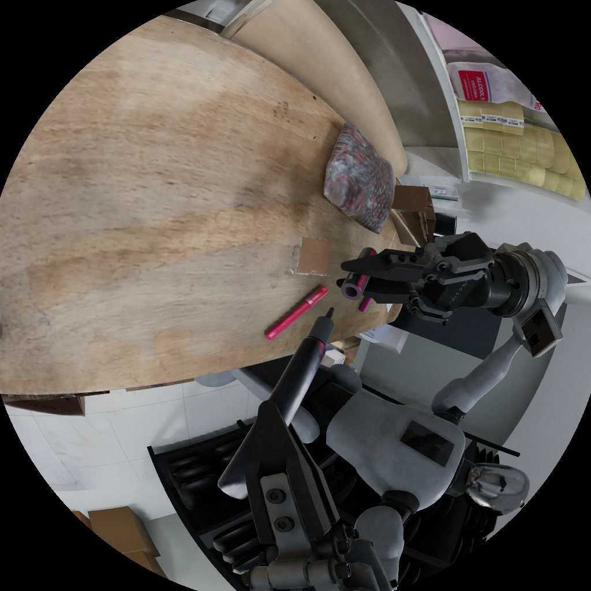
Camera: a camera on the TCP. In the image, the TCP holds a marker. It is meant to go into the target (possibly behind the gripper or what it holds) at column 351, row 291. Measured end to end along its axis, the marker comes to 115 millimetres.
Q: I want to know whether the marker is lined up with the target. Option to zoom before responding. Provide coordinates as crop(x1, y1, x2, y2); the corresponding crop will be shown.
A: crop(290, 260, 390, 360)
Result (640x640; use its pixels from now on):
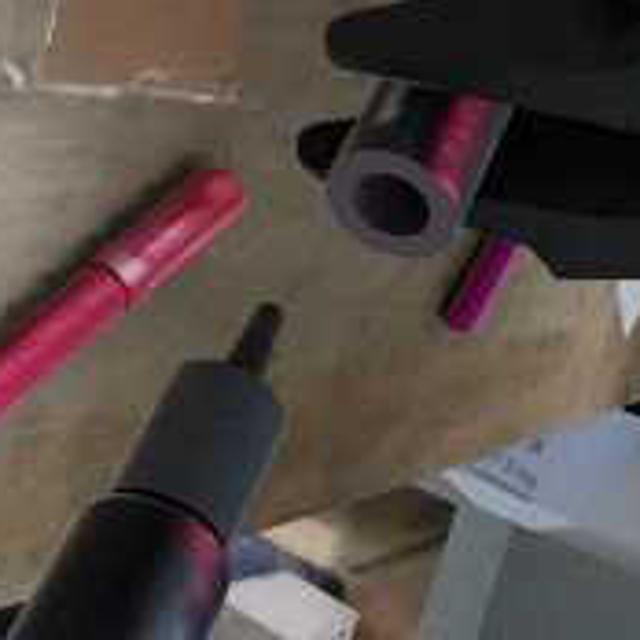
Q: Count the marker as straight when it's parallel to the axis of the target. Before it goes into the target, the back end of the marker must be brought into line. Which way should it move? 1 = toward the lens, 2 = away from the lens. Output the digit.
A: 2
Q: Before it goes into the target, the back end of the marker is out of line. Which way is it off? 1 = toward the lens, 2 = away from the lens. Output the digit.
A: 1
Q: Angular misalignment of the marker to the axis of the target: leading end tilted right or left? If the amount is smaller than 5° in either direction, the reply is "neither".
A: neither
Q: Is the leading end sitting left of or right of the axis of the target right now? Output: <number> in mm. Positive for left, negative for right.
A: 5.6
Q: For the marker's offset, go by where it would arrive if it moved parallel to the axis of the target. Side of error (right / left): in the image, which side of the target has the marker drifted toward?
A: Left
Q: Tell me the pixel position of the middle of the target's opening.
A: (390, 205)
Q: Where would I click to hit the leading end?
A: (270, 310)
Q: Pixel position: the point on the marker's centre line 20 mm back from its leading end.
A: (194, 467)
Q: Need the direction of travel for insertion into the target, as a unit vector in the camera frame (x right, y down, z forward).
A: [0.50, -0.67, 0.55]
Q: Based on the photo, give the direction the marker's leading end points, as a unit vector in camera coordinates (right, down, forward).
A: [0.44, -0.65, 0.62]
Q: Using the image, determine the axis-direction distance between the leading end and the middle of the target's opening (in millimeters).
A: 20.5
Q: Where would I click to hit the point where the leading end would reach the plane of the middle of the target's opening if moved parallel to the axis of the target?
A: (347, 174)
